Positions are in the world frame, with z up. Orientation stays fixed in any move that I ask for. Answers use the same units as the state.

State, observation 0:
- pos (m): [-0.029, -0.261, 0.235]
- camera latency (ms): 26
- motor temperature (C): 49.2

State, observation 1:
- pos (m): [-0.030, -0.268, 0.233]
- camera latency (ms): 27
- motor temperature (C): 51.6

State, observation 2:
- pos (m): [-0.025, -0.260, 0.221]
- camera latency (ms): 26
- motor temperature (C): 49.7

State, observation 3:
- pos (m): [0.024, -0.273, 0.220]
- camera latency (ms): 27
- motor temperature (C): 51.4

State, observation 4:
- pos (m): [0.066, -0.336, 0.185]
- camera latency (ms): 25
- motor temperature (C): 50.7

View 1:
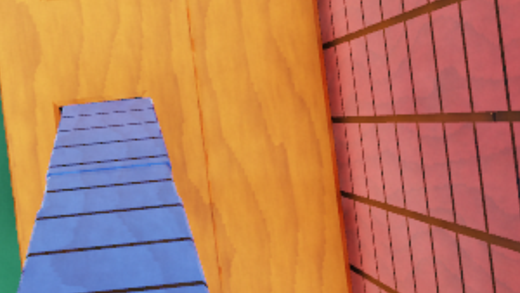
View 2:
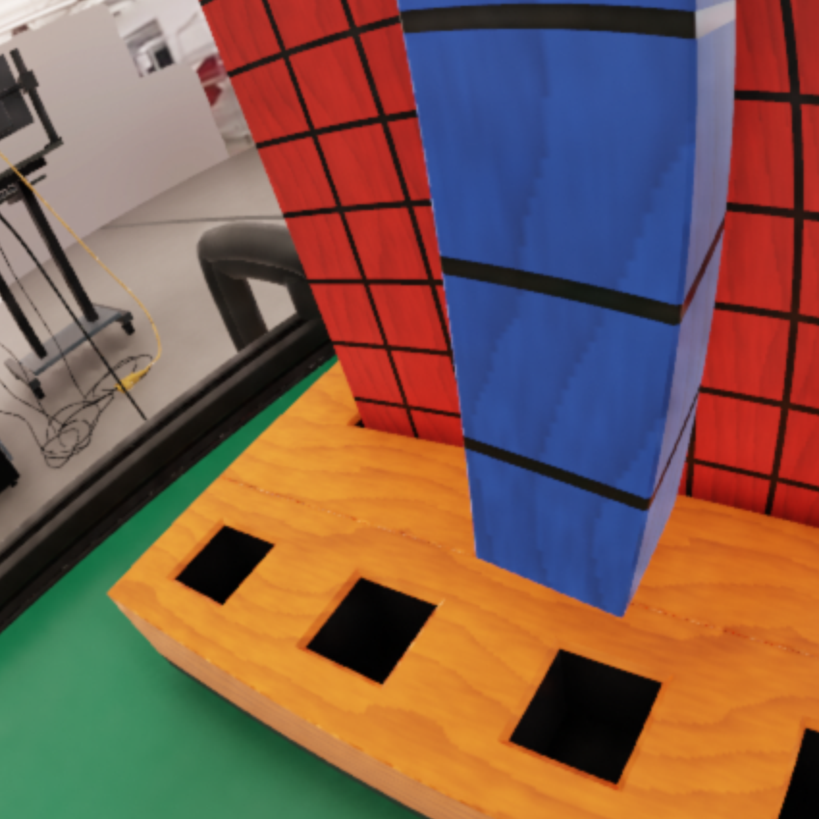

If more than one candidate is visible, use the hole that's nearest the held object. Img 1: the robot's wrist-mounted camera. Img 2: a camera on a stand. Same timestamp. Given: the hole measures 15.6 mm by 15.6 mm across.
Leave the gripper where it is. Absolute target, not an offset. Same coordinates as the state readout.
[0.066, -0.336, 0.185]
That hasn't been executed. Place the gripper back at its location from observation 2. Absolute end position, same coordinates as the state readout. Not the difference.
[-0.025, -0.260, 0.221]
